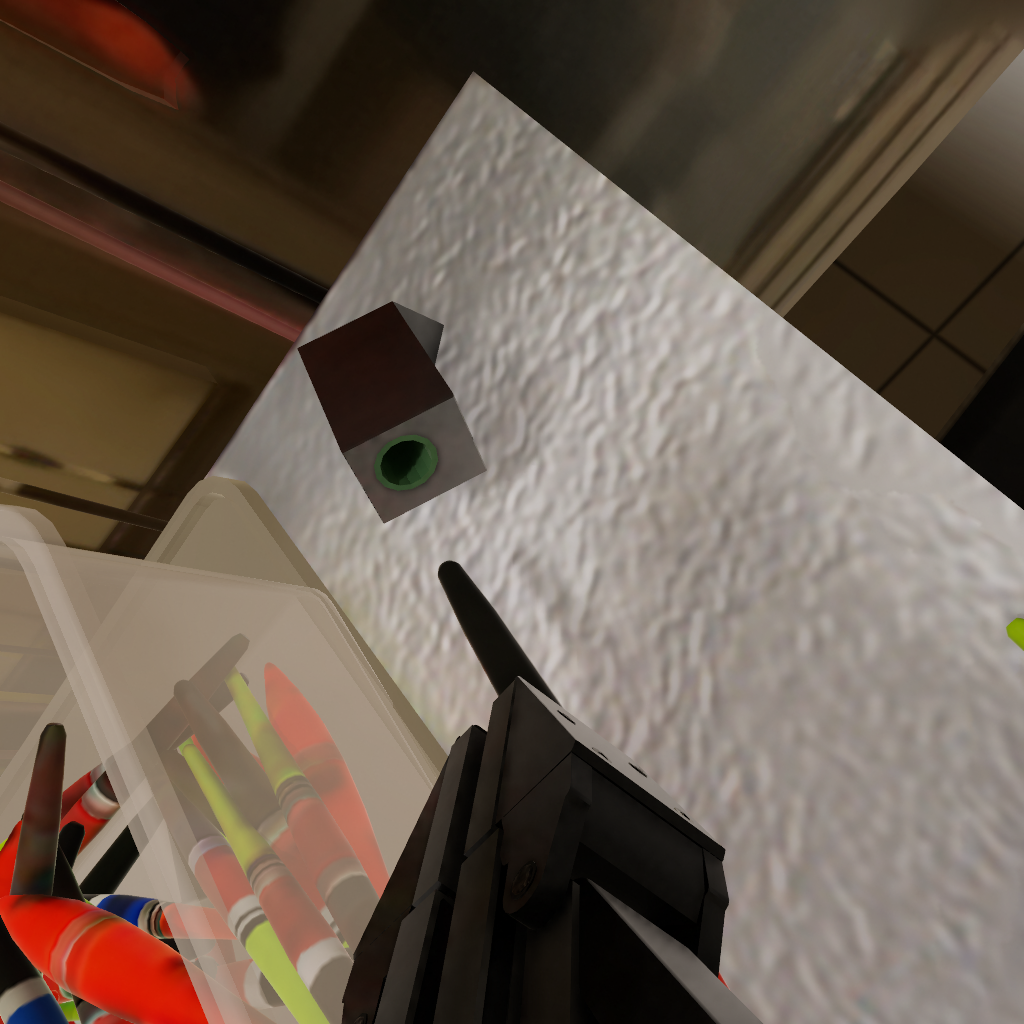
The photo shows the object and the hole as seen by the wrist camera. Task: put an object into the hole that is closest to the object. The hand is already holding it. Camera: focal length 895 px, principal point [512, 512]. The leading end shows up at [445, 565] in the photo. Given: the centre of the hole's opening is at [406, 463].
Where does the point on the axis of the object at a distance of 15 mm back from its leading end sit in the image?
[479, 621]

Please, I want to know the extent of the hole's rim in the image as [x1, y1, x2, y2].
[380, 440, 431, 485]

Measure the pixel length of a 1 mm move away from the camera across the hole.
4.0

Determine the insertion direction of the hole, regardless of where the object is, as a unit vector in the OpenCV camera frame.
[-0.36, -0.58, 0.73]

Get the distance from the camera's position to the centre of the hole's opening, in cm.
18.2 cm

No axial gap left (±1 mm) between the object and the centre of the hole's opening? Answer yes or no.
no

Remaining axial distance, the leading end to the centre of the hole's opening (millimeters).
11.2 mm

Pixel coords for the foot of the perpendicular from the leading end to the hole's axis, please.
[422, 494]

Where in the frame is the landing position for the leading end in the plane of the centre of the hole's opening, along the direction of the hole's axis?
[429, 533]

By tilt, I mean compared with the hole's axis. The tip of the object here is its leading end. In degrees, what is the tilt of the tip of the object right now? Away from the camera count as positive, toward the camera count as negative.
-15°

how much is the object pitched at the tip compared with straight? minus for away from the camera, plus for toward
+15°

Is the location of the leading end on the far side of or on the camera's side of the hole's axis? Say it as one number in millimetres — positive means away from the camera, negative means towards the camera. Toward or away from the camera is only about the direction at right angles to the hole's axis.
+19.8

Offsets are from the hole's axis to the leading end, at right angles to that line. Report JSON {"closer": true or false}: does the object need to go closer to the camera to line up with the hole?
{"closer": true}
